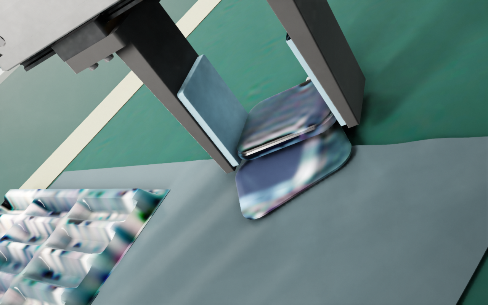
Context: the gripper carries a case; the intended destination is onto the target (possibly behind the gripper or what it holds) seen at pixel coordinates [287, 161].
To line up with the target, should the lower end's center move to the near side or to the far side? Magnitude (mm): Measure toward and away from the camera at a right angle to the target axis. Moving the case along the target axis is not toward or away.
near side, 18.8 mm

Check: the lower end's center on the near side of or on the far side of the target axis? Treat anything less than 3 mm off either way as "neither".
far side

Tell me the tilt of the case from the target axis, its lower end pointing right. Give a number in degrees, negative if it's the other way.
-1

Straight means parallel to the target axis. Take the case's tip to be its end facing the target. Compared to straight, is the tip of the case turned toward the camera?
Yes

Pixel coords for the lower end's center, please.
(294, 119)

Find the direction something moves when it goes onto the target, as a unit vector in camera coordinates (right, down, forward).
[0.56, 0.68, 0.48]

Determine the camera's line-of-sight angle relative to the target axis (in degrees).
58°

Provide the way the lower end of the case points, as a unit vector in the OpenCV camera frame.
[0.56, 0.70, 0.45]

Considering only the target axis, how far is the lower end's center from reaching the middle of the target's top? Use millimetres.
2.1 mm

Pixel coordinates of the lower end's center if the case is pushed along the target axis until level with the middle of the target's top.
(297, 122)

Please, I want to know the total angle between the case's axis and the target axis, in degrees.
2°
